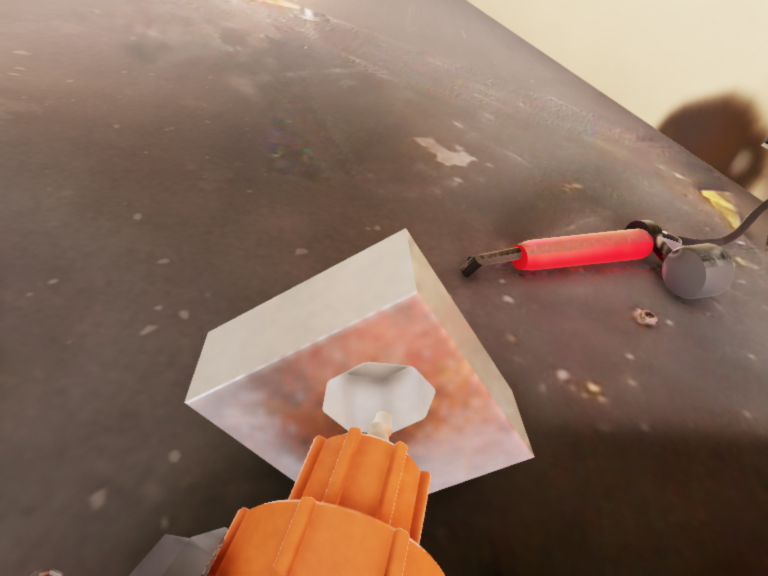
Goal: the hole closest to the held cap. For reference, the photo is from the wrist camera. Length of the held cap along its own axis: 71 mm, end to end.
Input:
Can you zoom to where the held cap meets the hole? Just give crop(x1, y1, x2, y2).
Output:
crop(230, 206, 600, 576)
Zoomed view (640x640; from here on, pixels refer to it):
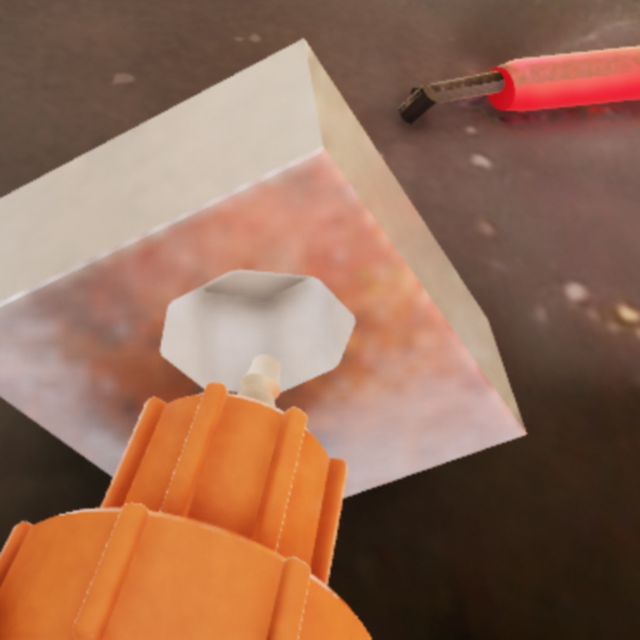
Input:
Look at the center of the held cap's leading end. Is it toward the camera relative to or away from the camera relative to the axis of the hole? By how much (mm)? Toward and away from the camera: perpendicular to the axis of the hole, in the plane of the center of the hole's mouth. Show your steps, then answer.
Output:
Leading end at (267, 364), hole at (257, 336)
Gap along the axis ≈ 7.5 mm
Pushed straight in, it lands at (265, 335)
Its miss has a component of 0.1 px toward the camera
Scale that way ≈ 2.95 px/mm
Offset = 0.1 / 2.95 = 0.0 mm
Final answer: 0.0 mm
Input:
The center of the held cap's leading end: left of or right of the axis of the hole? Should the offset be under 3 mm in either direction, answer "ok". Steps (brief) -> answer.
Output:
Leading end at (267, 364), hole at (257, 336)
Gap along the axis ≈ 7.5 mm
Pushed straight in, it lands at (265, 335)
Its miss has a component of 8.0 px right
Scale that way ≈ 4.61 px/mm
Offset = 8.0 / 4.61 = 1.7 mm
Final answer: ok
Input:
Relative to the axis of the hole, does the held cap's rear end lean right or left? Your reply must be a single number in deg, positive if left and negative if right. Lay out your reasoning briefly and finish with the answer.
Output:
Leading end at (267, 364)
50 mm back along its center line: (194, 605)
If it were straight, that would be at (285, 620)
The difference has a component of 89.1 px left
At about 6.19 px/mm, that's 89.1 / 6.19 = 14.4 mm
Its rear end leans asin(14.4 / 50) = 17° that way, so its leading end points right
Final answer: 17
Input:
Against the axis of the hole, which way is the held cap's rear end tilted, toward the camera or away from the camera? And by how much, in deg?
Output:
toward, 3 deg
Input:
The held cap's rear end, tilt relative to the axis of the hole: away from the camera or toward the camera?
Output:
toward
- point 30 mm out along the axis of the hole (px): (264, 464)
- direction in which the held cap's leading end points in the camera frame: [0.23, -0.56, 0.79]
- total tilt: 17 deg
